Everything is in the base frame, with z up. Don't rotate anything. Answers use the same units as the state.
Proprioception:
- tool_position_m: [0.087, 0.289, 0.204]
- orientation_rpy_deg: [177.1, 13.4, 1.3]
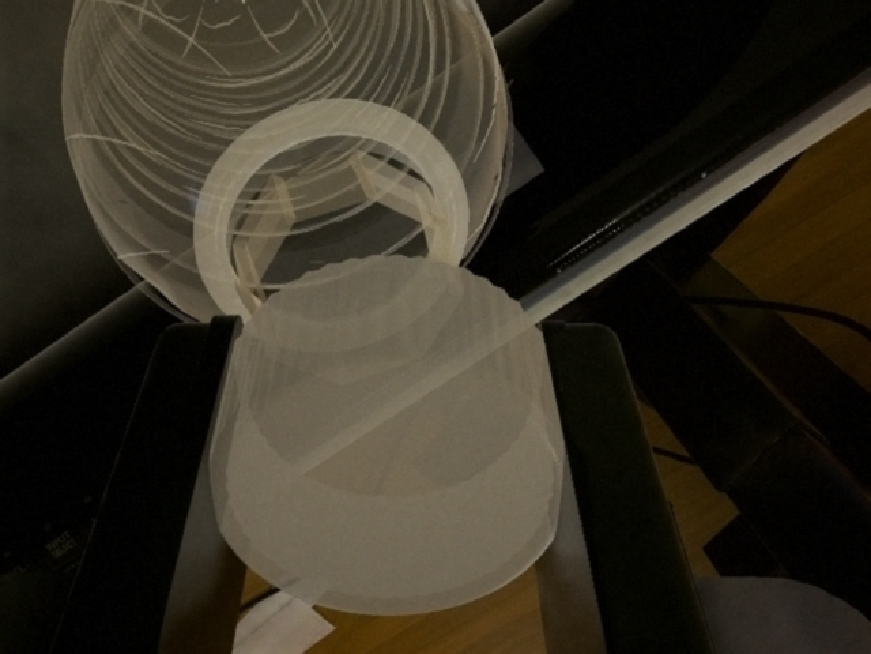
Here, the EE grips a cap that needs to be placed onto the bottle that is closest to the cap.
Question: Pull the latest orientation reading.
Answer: [177.1, 13.4, 1.3]
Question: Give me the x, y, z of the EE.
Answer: [0.087, 0.289, 0.204]
